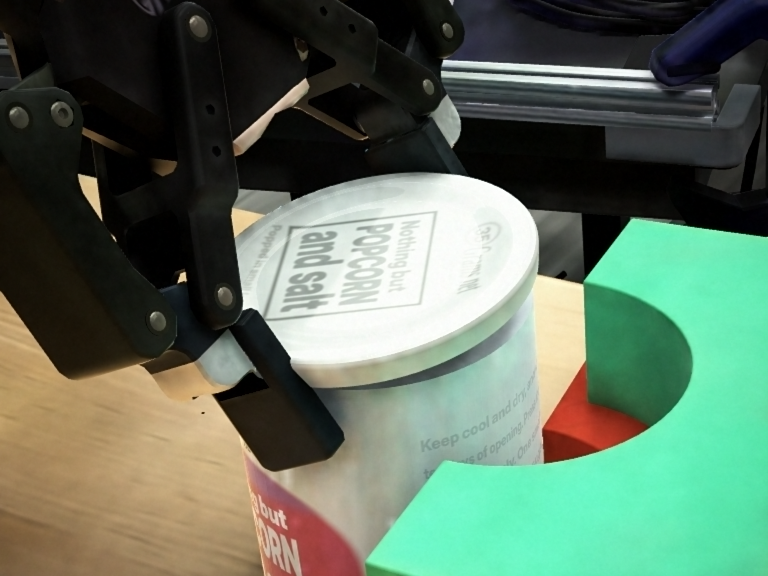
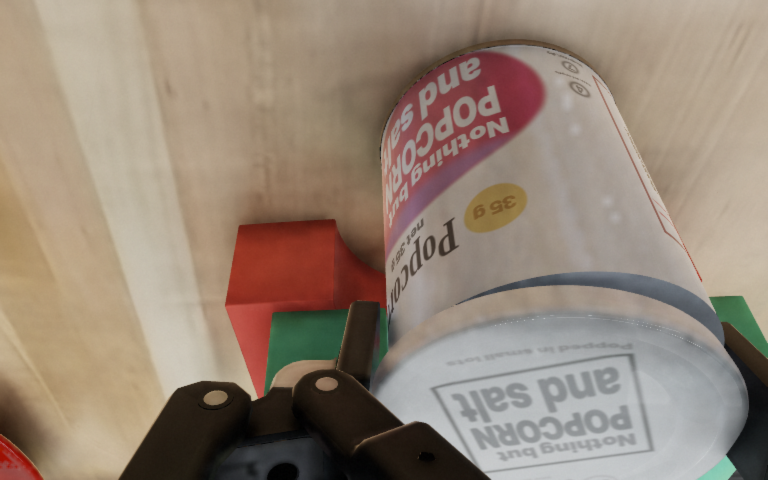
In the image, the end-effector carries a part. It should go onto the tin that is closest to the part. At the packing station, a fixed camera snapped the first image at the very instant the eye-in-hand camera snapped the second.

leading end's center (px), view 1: (372, 285)
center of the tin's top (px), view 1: (375, 300)
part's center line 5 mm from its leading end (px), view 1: (368, 267)
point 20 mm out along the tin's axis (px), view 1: (366, 225)
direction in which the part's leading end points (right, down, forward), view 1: [0.20, 0.82, 0.53]
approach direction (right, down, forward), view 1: [0.10, 0.86, 0.50]
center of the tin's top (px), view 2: (552, 378)
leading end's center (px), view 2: (544, 406)
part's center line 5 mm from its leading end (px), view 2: (547, 425)
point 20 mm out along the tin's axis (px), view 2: (573, 463)
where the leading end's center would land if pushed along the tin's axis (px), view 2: (539, 382)
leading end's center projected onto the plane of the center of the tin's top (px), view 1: (375, 307)
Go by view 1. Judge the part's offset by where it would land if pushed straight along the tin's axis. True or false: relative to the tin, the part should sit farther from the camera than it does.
True
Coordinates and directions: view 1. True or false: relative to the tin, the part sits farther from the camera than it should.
False
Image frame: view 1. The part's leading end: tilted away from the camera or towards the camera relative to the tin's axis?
away
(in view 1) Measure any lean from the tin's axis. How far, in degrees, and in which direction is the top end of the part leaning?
6° to the left
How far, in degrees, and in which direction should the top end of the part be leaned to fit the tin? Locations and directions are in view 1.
6° to the right
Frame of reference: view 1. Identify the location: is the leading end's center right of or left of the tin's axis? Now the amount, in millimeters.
left, 0.3 mm
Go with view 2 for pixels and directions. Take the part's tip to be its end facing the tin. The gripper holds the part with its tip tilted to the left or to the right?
The tip is tilted to the right.
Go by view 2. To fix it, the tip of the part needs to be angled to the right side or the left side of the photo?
It needs to be angled to the left side.
